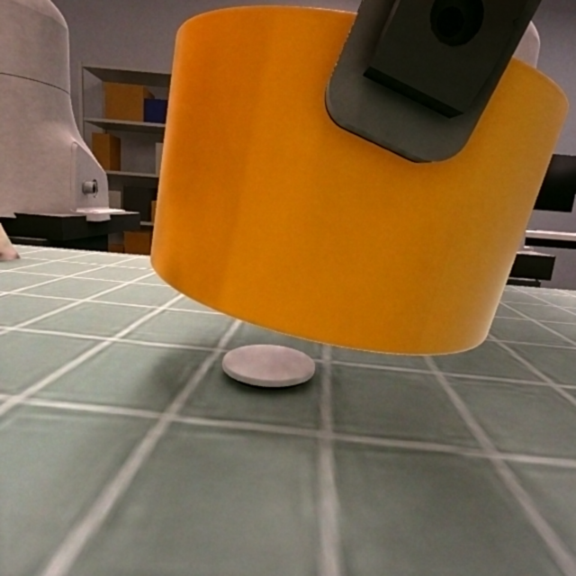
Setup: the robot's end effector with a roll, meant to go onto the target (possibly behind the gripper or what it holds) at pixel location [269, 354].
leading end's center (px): [316, 283]
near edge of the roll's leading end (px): [322, 346]
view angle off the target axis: 69 degrees
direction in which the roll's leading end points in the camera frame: [-0.20, 0.94, 0.26]
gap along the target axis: 24 mm
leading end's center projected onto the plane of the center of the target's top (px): [309, 359]
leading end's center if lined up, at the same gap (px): [274, 279]
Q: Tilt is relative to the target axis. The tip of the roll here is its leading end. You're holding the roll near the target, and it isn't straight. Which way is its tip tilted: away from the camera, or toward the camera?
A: away
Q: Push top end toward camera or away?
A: away
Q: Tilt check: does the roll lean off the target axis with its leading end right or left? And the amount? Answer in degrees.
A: left, 7 degrees
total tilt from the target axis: 8 degrees
